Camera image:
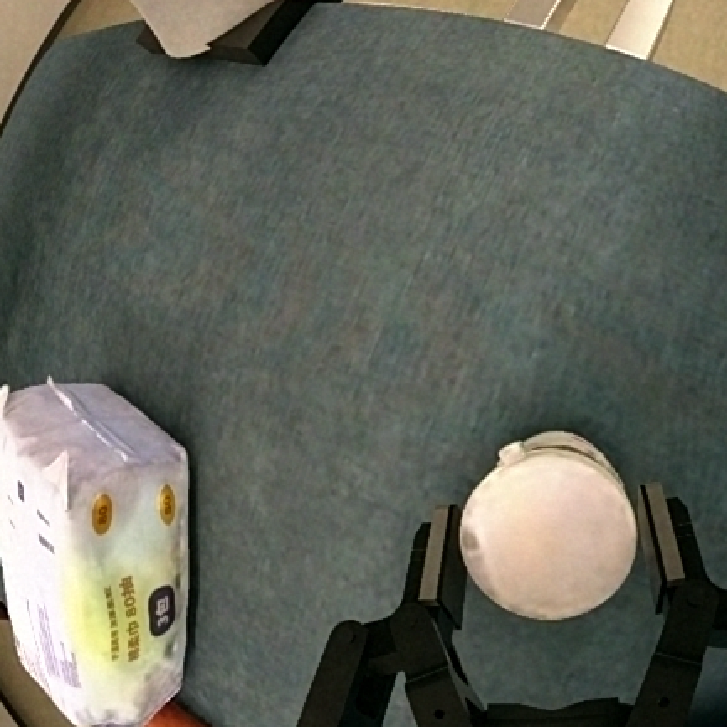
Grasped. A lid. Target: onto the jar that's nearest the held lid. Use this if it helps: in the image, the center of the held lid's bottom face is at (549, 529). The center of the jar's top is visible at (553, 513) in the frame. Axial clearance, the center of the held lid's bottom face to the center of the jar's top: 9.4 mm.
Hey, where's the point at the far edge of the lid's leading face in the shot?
(544, 602)
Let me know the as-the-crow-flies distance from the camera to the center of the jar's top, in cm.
15.7 cm
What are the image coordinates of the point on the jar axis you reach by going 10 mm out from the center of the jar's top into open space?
(552, 522)
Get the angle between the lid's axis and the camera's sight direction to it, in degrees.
17.3 deg
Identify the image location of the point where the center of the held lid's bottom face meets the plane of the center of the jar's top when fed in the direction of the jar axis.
(550, 520)
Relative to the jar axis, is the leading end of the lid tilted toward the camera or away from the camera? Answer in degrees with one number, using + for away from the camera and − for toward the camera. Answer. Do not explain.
1.6
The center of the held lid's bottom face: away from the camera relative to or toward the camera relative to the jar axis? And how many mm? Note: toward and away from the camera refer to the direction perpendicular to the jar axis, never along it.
Away, 2.5 mm
